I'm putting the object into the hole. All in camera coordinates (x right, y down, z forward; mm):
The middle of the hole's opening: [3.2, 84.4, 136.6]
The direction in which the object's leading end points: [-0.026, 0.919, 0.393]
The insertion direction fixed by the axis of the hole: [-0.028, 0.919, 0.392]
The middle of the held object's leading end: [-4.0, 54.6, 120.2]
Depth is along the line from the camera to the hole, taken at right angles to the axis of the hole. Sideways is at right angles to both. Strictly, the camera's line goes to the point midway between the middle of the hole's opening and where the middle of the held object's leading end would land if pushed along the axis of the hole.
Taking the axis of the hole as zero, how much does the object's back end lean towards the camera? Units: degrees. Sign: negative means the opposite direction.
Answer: 0
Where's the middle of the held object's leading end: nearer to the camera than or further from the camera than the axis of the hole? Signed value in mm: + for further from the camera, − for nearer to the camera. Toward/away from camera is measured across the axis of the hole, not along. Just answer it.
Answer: -3.7
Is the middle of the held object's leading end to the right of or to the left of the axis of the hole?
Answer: Left
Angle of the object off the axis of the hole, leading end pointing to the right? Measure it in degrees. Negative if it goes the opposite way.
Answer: 0
